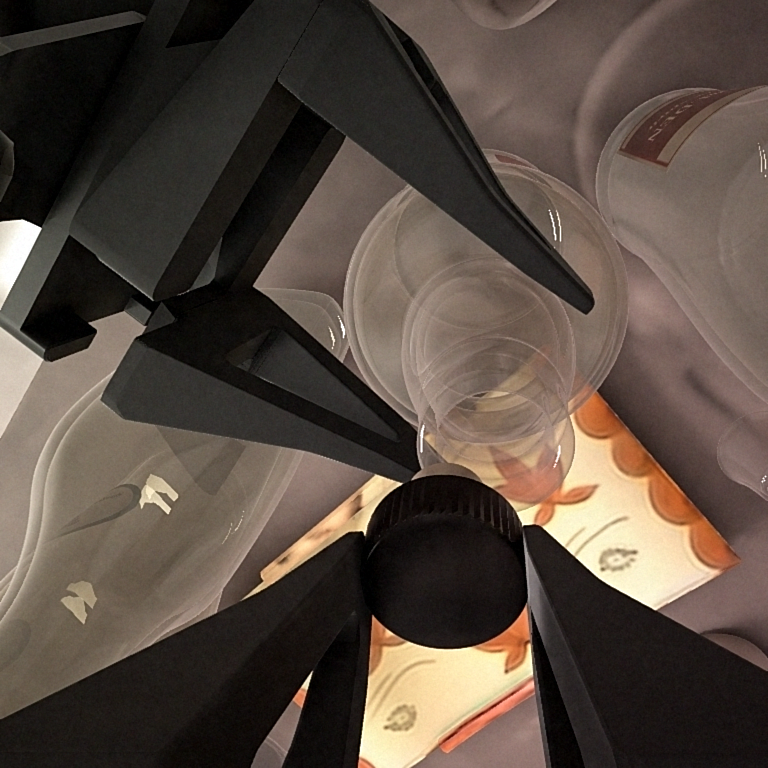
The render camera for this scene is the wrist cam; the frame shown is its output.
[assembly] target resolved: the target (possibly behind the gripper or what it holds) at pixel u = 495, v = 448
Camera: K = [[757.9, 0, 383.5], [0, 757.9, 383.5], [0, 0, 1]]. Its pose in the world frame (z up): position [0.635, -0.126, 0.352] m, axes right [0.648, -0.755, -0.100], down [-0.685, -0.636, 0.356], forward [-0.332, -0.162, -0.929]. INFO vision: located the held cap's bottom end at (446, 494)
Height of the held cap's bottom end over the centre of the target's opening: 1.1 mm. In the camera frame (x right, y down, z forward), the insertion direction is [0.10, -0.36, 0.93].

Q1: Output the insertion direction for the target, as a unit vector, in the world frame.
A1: [0.00, 0.00, -1.00]
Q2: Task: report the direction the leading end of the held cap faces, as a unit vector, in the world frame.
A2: [0.05, 0.05, -1.00]
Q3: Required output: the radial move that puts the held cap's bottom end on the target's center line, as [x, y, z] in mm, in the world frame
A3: [13.2, -0.4, 0.0]
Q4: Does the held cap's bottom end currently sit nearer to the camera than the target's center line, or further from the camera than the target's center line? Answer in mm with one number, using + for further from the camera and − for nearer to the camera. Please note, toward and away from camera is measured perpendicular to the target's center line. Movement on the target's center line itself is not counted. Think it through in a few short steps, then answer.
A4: Leading end at (446, 494), target at (495, 448)
Gap along the axis ≈ 1.1 mm
Pushed straight in, it lands at (446, 491)
Its miss has a component of 42.8 px further from the camera
Scale that way ≈ 4.63 px/mm
Offset = 42.8 / 4.63 = 9.2 mm
Final answer: 9.2
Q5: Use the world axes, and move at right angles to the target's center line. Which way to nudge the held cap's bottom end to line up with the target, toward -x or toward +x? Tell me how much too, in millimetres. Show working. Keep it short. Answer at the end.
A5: Move to the right ≈ 9.5 mm, along [0.69, -0.72, 0.00]
Move further from the camera ≈ -9.2 mm, along [-0.72, -0.69, 0.00]
x: 9.5 × 0.69 + -9.2 × -0.72 = 13.2 mm
Final answer: +x, 13.2 mm
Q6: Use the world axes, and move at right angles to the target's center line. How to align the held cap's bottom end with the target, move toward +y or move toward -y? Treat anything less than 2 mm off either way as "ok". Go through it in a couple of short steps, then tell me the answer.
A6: Move to the right ≈ 9.5 mm, along [0.69, -0.72, 0.00]
Move further from the camera ≈ -9.2 mm, along [-0.72, -0.69, 0.00]
y: 9.5 × -0.72 + -9.2 × -0.69 = -0.5 mm
Final answer: ok
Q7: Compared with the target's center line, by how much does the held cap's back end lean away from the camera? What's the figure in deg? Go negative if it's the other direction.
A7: 4
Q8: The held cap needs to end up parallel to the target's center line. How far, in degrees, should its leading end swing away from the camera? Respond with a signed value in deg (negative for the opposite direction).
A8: 4
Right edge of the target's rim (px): (557, 448)
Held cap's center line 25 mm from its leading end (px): (444, 577)
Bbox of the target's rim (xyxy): [434, 392, 556, 501]
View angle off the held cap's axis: 33°
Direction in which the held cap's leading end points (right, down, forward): [0.09, -0.42, 0.90]
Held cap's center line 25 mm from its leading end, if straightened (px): (443, 568)
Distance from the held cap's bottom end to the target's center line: 13.2 mm
